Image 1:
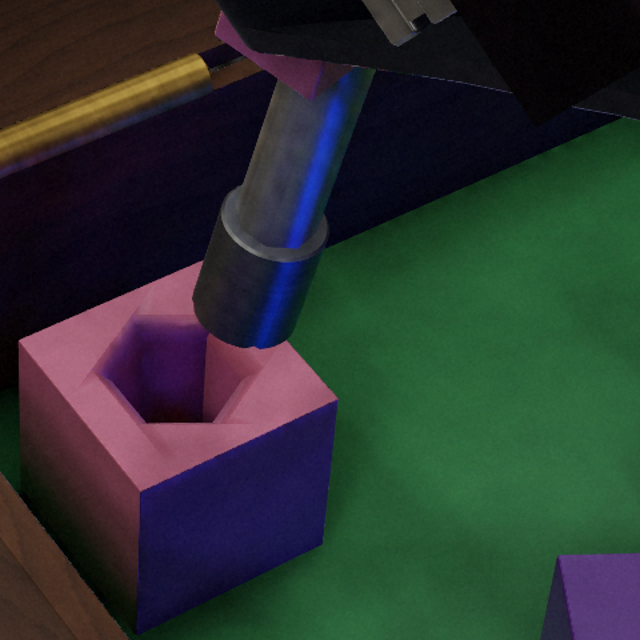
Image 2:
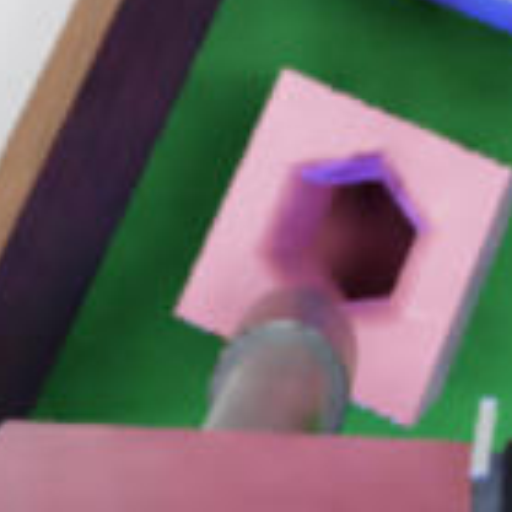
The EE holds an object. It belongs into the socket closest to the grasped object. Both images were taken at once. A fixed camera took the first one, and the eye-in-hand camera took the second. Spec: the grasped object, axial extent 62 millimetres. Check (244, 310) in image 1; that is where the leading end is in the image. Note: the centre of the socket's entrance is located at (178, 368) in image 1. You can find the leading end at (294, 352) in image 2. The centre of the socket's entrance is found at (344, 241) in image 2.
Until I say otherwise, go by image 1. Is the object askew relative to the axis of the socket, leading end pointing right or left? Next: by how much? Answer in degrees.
Left, 11°
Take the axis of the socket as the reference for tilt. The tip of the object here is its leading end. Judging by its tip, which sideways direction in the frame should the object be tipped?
Right
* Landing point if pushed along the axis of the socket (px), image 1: (237, 413)
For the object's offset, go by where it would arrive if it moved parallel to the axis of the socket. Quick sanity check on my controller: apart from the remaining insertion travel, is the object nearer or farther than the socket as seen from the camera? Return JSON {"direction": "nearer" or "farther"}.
{"direction": "nearer"}
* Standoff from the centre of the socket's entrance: 16.5 mm
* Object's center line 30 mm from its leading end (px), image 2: (256, 457)
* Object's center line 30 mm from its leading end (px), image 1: (315, 106)
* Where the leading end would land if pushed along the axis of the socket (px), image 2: (324, 339)
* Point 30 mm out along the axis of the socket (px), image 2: (288, 247)
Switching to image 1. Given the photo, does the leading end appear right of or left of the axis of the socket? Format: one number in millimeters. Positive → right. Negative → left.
6.8
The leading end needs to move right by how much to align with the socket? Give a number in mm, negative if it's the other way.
-6.8
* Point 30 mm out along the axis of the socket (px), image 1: (186, 173)
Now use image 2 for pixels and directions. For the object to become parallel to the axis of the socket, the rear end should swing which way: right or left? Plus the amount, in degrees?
Left, 5°
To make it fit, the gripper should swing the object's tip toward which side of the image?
Right
